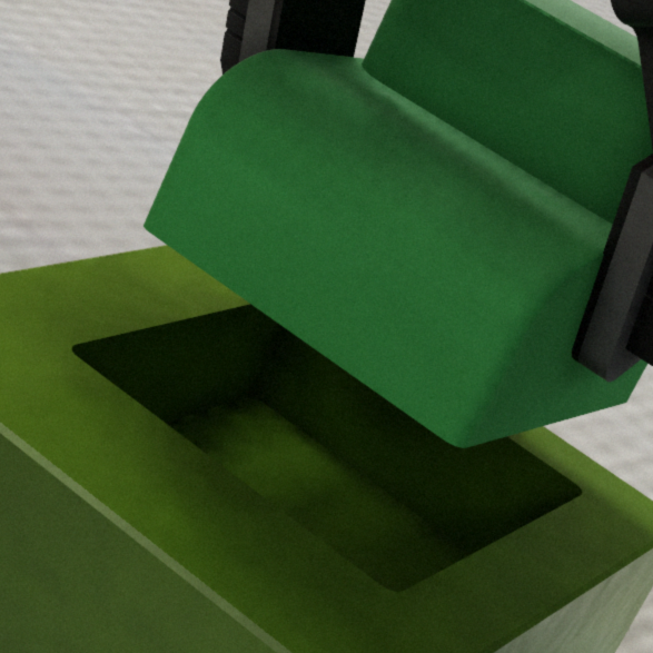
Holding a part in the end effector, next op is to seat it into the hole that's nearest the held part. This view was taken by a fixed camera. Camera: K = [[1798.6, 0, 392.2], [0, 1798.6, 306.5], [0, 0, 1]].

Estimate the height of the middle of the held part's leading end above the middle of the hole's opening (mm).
18.9
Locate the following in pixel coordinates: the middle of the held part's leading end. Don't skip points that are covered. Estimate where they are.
(396,317)
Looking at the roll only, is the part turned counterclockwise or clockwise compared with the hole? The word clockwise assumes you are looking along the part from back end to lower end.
clockwise
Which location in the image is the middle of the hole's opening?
(340,423)
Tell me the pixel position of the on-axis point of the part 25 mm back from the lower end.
(463,181)
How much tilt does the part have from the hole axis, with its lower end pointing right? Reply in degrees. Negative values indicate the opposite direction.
-1
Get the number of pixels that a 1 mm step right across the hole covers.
6.1
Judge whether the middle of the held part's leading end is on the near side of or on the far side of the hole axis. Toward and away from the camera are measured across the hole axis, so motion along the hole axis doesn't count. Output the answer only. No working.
far side
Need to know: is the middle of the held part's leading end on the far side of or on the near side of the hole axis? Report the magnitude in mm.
5.5 mm to the far side
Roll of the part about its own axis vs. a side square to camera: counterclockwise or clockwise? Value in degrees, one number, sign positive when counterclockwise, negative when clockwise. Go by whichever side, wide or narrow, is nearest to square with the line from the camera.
-24
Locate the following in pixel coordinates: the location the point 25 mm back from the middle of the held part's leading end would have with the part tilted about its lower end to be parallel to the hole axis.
(459,183)
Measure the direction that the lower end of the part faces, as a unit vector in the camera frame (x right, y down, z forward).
[-0.42, 0.86, 0.30]
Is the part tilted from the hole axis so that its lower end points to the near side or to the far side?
near side
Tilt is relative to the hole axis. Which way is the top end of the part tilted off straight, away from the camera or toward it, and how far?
Away from the camera, 4 degrees
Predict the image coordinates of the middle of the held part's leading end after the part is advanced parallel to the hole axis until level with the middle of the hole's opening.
(351,413)
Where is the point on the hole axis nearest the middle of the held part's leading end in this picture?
(386,325)
